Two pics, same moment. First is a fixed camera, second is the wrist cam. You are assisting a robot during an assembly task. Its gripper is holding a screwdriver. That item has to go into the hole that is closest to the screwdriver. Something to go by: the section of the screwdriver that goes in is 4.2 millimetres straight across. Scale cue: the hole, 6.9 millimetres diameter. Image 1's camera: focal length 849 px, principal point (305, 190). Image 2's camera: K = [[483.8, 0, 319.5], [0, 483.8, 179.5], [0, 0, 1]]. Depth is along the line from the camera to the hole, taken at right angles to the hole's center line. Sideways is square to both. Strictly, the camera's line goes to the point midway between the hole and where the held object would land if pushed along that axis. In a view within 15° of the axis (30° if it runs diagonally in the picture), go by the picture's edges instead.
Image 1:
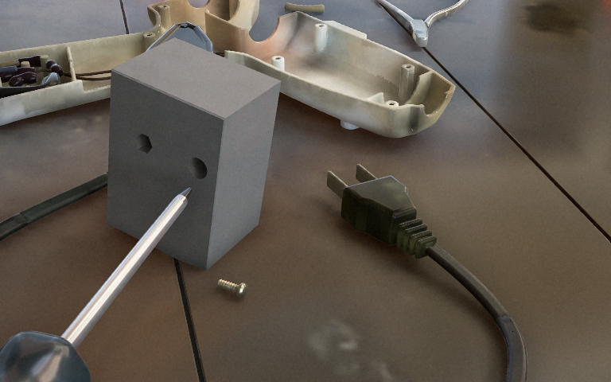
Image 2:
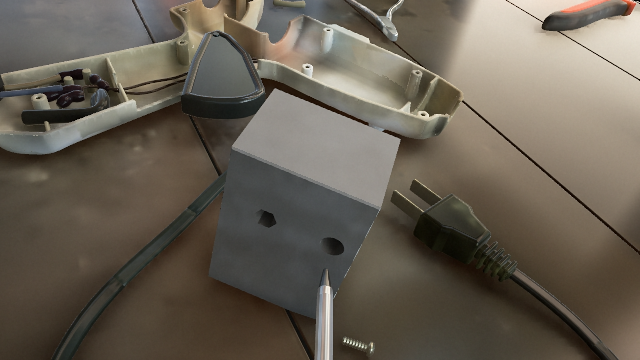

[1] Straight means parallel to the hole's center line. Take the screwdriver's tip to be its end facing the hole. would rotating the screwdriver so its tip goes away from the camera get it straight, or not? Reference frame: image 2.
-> no

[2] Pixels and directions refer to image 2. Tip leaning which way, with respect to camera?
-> Away from the camera.

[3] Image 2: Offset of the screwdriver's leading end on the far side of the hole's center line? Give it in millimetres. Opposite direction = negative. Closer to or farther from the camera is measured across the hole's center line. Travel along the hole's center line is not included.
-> 5.0

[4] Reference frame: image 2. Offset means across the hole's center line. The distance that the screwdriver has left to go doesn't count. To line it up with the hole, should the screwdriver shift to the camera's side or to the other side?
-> the camera's side

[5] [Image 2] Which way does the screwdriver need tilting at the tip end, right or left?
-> Right

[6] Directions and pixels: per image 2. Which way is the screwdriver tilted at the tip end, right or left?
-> Left

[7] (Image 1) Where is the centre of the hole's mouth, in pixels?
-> (197, 168)

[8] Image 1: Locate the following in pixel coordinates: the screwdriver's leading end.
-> (189, 189)

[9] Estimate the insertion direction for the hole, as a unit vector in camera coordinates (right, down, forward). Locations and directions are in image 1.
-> [0.48, -0.44, 0.76]

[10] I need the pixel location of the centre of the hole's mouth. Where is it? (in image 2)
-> (331, 246)

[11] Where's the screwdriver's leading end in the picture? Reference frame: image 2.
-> (325, 269)

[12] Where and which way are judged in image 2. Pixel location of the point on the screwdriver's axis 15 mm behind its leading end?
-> (324, 316)

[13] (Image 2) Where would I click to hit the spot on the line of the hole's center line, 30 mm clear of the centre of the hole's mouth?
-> (297, 341)

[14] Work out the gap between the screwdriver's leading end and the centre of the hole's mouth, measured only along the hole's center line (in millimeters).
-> 4.2

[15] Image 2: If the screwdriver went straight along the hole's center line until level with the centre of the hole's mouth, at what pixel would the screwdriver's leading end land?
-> (329, 258)

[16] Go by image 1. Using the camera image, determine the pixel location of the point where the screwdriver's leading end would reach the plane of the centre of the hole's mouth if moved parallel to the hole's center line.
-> (198, 183)

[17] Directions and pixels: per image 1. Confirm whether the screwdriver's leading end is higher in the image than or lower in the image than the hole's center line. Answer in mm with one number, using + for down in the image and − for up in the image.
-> 3.7

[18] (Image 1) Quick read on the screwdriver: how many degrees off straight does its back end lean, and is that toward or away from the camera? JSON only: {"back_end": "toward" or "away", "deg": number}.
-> {"back_end": "toward", "deg": 13}

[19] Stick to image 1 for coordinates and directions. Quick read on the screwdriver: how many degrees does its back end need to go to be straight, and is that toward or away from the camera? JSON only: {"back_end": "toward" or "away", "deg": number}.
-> {"back_end": "away", "deg": 13}
